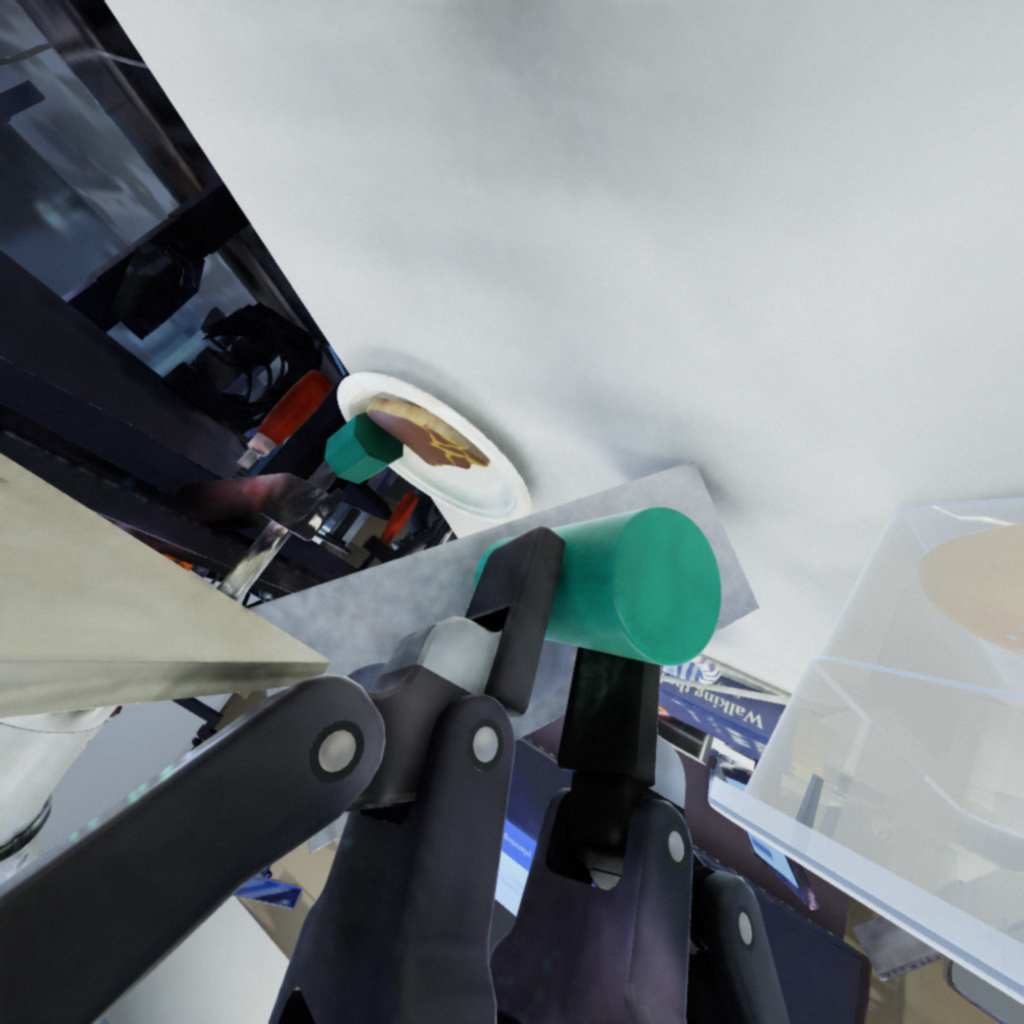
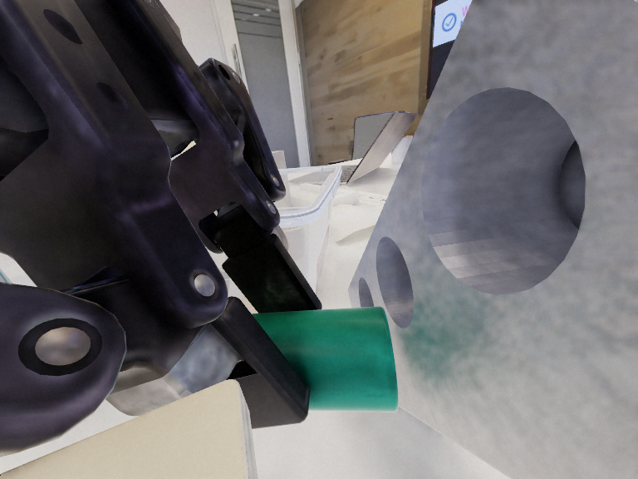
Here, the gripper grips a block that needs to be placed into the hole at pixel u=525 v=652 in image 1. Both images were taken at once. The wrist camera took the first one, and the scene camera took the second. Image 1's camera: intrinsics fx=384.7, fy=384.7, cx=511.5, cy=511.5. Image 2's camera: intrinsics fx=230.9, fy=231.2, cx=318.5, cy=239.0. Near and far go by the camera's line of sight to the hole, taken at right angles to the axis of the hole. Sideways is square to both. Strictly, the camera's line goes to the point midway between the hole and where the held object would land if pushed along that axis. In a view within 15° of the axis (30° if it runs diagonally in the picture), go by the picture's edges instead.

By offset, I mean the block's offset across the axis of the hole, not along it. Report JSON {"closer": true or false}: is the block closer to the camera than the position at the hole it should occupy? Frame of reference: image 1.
{"closer": true}
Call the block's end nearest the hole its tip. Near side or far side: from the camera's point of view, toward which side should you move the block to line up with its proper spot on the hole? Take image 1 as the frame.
Far side
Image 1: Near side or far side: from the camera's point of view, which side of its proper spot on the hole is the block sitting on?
Near side
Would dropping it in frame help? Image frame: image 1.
Yes
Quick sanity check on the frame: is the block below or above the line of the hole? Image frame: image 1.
Above
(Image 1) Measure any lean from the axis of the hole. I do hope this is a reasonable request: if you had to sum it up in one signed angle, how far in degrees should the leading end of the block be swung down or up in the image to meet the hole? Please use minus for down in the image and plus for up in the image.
-2°
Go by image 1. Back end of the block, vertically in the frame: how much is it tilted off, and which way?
2°, down
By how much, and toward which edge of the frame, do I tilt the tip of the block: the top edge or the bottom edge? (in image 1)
2° toward the bottom edge
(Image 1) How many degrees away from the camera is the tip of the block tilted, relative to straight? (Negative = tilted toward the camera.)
-13°
